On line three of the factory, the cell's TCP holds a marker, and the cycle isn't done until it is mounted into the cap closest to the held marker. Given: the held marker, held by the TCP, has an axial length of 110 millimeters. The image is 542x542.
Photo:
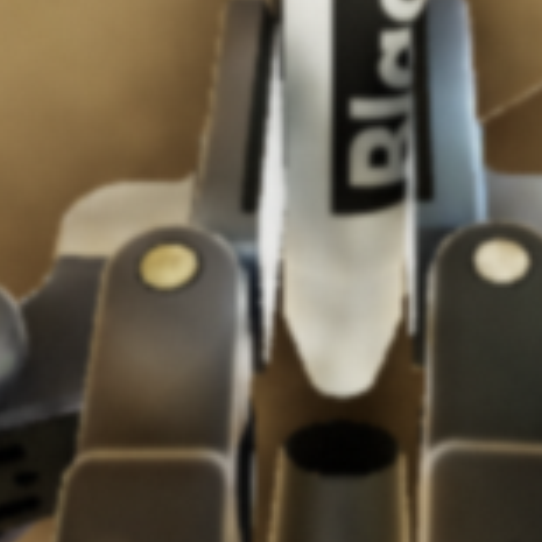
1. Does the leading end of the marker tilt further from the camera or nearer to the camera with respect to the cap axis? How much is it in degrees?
Further, 14 degrees
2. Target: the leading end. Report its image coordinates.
[342, 375]
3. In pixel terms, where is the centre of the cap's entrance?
[341, 449]
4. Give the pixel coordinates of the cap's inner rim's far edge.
[342, 422]
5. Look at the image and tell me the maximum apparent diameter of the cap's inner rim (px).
118 px
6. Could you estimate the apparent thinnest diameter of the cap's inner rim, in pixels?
56 px
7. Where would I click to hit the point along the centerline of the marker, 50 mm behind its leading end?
[346, 8]
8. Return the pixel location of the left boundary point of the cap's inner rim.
[282, 448]
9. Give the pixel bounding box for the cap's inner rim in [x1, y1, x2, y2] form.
[282, 422, 400, 478]
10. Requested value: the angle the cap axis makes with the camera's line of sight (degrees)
63 degrees
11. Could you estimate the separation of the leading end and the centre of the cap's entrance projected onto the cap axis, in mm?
9 mm
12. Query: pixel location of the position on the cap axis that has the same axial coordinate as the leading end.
[343, 382]
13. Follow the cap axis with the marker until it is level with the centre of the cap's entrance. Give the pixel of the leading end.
[341, 441]
